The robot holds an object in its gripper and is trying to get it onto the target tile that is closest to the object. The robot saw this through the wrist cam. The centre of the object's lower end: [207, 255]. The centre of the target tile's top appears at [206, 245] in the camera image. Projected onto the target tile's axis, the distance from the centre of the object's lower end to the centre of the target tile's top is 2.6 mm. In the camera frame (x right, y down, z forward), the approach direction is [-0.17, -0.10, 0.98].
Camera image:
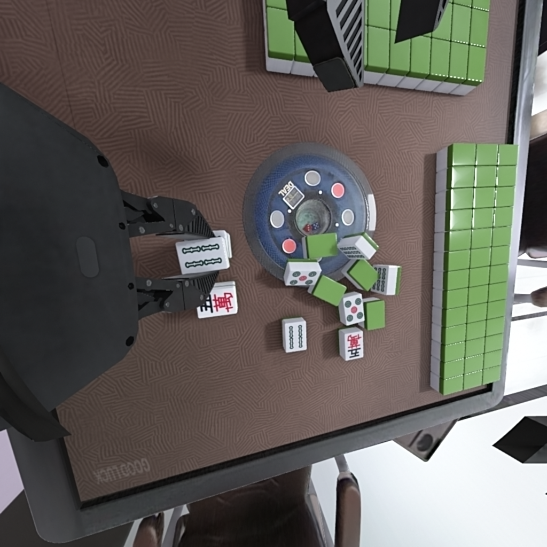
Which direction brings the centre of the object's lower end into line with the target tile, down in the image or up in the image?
Up
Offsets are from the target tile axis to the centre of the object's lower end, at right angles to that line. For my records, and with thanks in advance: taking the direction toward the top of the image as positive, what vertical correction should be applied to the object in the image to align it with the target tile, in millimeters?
+13.0 mm
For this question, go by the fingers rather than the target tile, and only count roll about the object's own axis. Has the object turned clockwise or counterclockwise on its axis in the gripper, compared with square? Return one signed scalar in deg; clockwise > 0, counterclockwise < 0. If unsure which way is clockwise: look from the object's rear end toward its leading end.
-5.7
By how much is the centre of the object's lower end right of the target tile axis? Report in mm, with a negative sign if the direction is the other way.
1.7
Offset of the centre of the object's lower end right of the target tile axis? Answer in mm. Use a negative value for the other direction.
1.7
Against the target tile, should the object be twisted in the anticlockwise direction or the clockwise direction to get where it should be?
clockwise
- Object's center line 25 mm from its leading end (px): [202, 255]
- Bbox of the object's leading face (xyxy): [183, 238, 230, 273]
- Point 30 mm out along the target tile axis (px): [199, 243]
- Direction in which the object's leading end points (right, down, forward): [-0.17, -0.10, 0.98]
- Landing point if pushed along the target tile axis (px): [207, 255]
